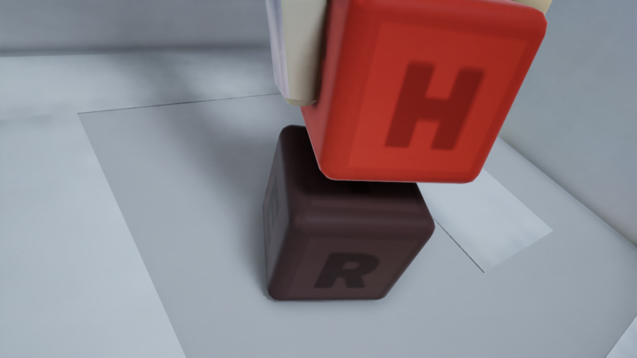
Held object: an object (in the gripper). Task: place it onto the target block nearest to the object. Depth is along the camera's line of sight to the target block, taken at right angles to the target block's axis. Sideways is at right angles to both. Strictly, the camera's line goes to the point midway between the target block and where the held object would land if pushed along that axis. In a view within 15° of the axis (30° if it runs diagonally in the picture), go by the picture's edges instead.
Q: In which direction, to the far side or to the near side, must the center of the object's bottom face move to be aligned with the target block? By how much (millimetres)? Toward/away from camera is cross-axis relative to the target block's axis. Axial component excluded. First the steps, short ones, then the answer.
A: Leading end at (377, 145), target block at (356, 169)
Gap along the axis ≈ 6.3 mm
Pushed straight on, it lands at (368, 165)
Its miss has a component of 8.2 px to the far side
Scale that way ≈ 2.52 px/mm
Offset = 8.2 / 2.52 = 3.3 mm
Answer: Near side, 3.3 mm
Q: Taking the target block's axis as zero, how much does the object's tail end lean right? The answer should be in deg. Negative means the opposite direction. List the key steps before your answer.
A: Leading end at (377, 145)
30 mm back along its center line: (415, 7)
If it were straight, that would be at (437, 18)
The difference has a component of 24.6 px left
At about 5.44 px/mm, that's 24.6 / 5.44 = 4.5 mm
Its tail end leans asin(4.5 / 30) = 9° that way, so its leading end points right
Answer: -9
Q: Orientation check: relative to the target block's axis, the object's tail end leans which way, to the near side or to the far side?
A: Far side
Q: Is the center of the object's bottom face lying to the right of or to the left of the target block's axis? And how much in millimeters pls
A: Right, 2.2 mm
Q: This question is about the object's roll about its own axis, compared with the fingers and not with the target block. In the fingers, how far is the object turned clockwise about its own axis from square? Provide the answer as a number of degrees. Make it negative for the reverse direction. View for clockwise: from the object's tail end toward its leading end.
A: 1
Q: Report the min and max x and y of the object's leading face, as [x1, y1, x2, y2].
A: [298, 111, 475, 189]
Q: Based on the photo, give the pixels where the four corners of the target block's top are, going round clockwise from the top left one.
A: (284, 120), (397, 134), (439, 225), (297, 218)
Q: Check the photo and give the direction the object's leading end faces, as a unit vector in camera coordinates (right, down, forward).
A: [-0.15, 0.82, 0.55]
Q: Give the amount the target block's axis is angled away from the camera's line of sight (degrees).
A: 52 degrees
